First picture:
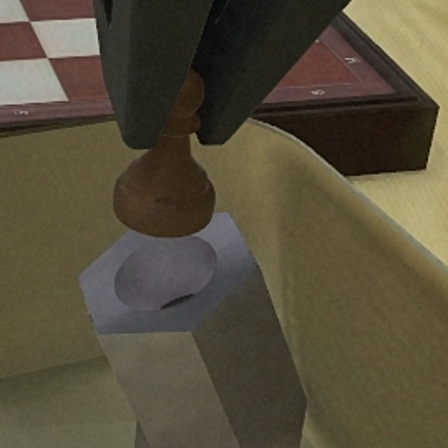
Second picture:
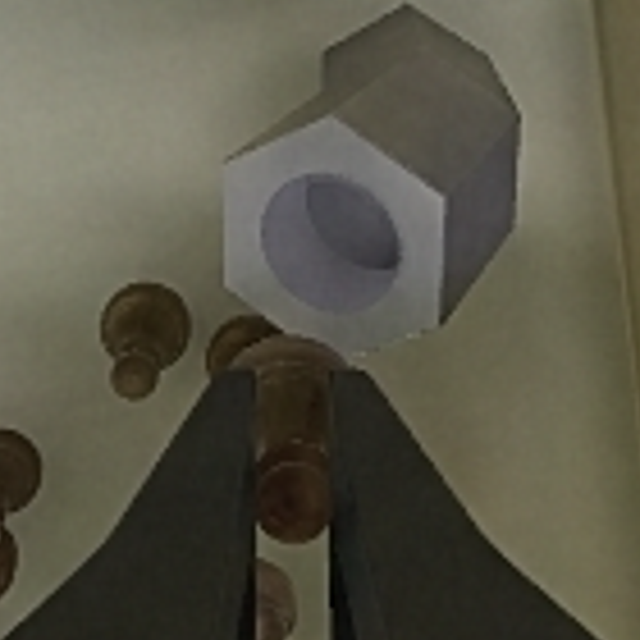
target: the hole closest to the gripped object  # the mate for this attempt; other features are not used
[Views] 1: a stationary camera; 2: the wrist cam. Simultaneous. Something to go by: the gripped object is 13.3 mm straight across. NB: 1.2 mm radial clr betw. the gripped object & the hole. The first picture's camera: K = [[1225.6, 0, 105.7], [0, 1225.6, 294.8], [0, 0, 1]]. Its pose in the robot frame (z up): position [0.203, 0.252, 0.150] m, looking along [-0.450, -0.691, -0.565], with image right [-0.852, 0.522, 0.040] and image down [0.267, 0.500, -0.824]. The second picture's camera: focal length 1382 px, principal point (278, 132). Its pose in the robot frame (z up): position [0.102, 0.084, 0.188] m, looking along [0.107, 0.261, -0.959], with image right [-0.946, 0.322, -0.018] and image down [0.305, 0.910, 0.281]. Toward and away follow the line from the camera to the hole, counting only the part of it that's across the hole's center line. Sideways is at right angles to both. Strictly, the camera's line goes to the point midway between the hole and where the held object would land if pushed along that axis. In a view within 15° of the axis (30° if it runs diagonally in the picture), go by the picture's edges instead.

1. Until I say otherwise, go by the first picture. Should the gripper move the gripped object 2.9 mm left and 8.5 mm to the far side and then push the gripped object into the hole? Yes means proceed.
No. Tilt the gripped object's rear end 23° left, pivoting on its leading end. Then make that move, and push it straight in.
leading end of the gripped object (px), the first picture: (162, 211)
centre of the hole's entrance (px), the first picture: (164, 271)
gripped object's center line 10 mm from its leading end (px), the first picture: (169, 143)
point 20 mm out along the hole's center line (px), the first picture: (119, 164)
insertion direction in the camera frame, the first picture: [0.33, 0.70, 0.63]
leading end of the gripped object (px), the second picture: (290, 395)
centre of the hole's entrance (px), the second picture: (329, 244)
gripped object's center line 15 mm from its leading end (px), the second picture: (290, 486)
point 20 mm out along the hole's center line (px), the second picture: (247, 324)
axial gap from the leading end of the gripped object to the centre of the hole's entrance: 16.4 mm
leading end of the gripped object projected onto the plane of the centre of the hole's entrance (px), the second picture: (352, 323)
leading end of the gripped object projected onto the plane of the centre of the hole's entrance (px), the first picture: (198, 299)
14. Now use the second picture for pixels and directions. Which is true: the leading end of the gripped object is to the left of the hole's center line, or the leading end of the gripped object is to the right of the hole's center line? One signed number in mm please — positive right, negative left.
7.4
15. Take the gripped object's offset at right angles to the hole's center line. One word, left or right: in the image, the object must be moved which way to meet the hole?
left
